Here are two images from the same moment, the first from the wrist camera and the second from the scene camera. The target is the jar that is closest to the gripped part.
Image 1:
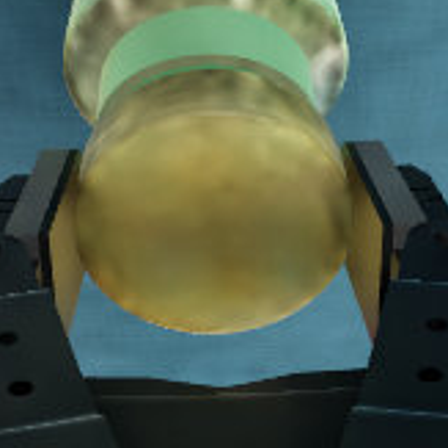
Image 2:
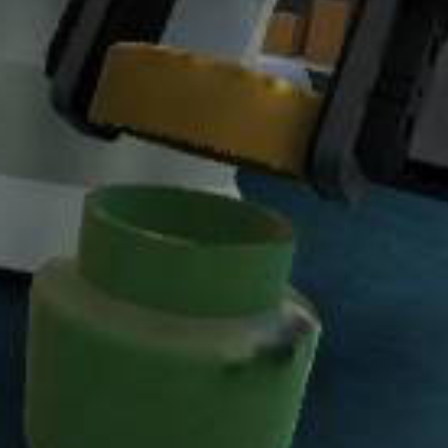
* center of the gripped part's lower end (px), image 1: (212, 184)
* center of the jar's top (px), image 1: (207, 137)
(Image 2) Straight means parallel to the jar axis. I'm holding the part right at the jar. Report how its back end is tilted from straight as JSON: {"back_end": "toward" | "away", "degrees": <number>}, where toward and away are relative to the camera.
{"back_end": "away", "degrees": 14}
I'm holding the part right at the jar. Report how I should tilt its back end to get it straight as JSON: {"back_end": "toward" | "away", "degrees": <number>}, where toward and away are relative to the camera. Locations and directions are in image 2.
{"back_end": "toward", "degrees": 14}
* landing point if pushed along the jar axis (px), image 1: (210, 134)
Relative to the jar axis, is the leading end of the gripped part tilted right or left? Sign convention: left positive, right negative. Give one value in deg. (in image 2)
6
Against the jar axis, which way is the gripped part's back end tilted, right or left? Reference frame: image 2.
right
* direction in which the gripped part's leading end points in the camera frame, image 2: [-0.26, 0.96, -0.05]
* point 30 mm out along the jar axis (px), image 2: (217, 60)
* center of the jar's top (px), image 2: (191, 213)
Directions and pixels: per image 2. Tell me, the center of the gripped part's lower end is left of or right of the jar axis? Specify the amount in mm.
right, 0.8 mm
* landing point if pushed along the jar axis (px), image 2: (195, 213)
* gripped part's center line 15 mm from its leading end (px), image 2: (226, 78)
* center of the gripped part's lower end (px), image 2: (205, 153)
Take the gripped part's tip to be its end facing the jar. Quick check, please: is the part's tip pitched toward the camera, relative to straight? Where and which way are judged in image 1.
No
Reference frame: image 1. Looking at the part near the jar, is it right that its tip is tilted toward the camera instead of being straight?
No
